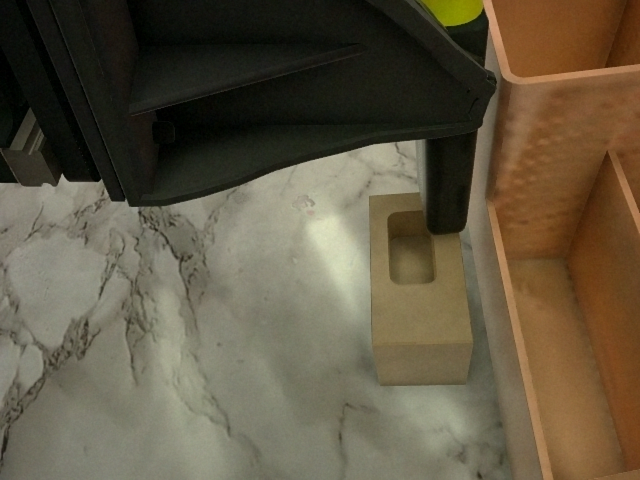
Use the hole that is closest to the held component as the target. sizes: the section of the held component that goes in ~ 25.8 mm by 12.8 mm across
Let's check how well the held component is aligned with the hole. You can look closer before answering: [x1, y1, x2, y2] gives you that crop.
[240, 0, 630, 390]
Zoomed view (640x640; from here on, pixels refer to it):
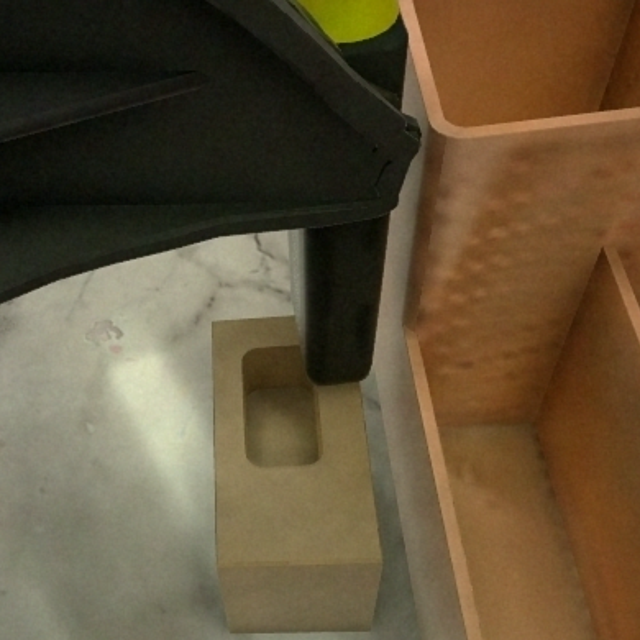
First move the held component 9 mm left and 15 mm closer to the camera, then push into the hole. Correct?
No. Turn the held component 5° clockwise, as seen from its top. Then make that move, and guide it straight in.
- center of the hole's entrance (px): [280, 403]
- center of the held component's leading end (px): [329, 338]
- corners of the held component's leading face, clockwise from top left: [290, 296], [348, 288], [372, 384], [308, 392]
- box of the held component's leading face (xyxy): [290, 288, 372, 392]
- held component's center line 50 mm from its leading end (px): [335, 137]
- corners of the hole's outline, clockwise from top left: [240, 348], [313, 343], [324, 464], [245, 468]
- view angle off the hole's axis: 33°
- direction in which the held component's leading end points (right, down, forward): [0.16, 0.56, 0.81]
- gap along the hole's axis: 1 mm
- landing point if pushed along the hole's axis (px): [329, 340]
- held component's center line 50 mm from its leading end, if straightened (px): [338, 140]
